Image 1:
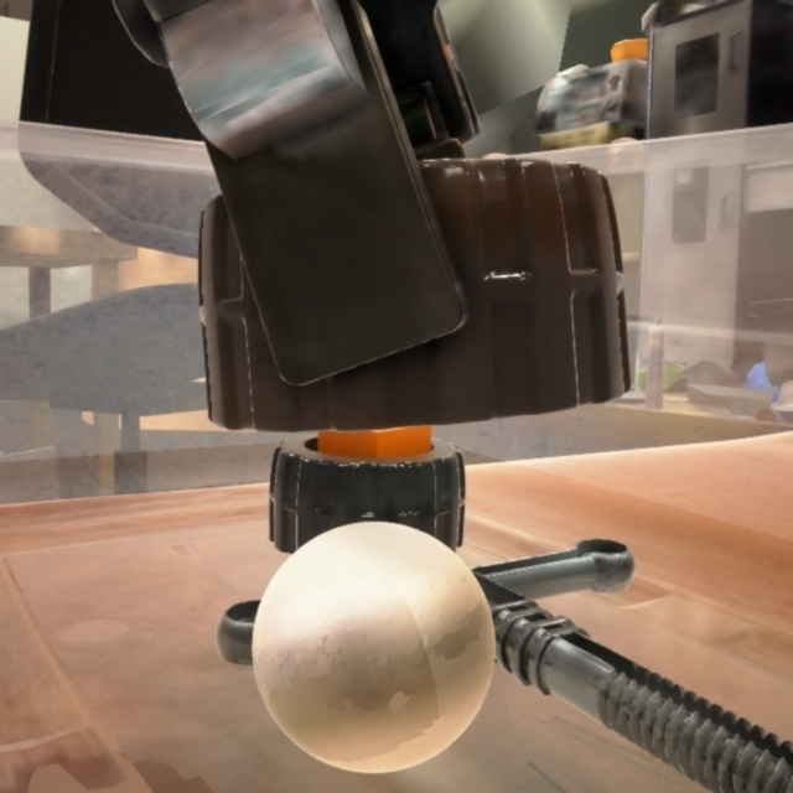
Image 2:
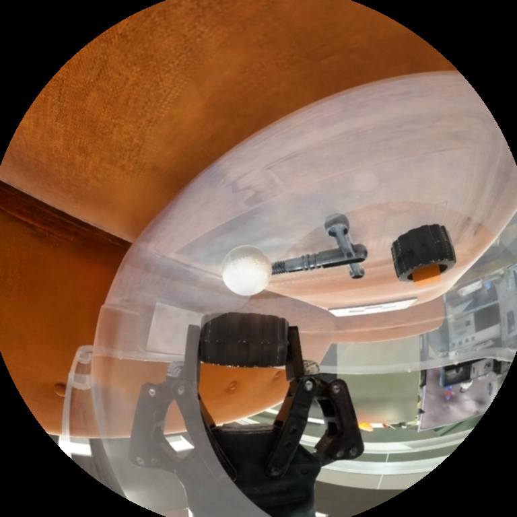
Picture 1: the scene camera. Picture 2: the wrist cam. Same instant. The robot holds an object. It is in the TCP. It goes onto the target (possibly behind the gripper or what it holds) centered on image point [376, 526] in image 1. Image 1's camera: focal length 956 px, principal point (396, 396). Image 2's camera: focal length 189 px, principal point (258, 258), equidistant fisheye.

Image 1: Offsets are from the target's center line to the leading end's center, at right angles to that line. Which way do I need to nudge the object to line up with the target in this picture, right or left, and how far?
Left, 6.1 mm

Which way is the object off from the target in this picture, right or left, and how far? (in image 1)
Right, 6.1 mm

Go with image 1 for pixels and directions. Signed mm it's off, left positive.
-6.1 mm

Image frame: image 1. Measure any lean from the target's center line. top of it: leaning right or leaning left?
left
